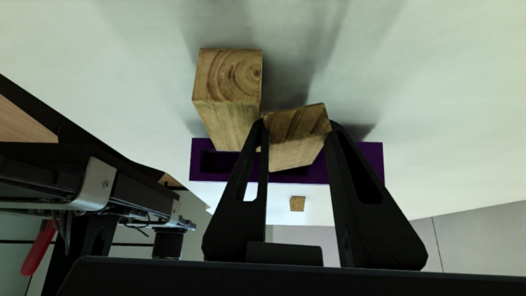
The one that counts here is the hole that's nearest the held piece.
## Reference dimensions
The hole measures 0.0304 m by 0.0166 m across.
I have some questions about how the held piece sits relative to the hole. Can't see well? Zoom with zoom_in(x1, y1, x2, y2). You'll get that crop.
zoom_in(230, 120, 330, 220)
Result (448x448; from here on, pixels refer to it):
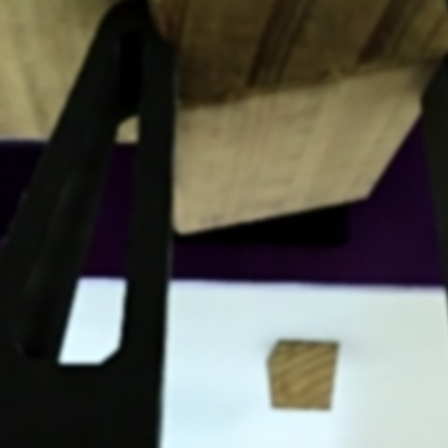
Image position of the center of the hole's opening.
(250, 190)
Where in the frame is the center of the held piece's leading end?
(261, 167)
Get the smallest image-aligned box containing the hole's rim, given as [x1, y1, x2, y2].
[151, 135, 348, 247]
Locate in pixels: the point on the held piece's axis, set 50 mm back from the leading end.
(293, 44)
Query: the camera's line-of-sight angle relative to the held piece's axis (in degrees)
16°
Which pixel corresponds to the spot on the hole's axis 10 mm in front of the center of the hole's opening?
(256, 183)
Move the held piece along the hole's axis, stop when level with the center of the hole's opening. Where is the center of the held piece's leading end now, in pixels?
(257, 172)
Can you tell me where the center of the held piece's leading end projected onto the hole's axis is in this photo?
(253, 187)
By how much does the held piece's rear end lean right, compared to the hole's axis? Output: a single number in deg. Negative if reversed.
-1
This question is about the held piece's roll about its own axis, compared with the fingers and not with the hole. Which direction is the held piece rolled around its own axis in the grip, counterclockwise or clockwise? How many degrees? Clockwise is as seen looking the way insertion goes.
Counterclockwise, 13°
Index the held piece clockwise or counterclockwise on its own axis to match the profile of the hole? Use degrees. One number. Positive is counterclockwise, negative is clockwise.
-12
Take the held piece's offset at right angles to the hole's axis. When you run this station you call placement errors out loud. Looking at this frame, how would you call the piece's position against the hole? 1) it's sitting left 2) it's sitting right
2
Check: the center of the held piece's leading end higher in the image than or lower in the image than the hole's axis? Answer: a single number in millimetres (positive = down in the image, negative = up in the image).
-2.9
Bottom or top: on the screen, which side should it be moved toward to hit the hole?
bottom
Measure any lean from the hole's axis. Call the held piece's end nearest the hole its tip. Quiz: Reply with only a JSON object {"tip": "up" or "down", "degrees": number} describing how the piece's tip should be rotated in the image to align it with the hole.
{"tip": "up", "degrees": 8}
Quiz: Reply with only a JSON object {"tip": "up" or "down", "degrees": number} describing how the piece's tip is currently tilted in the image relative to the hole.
{"tip": "down", "degrees": 8}
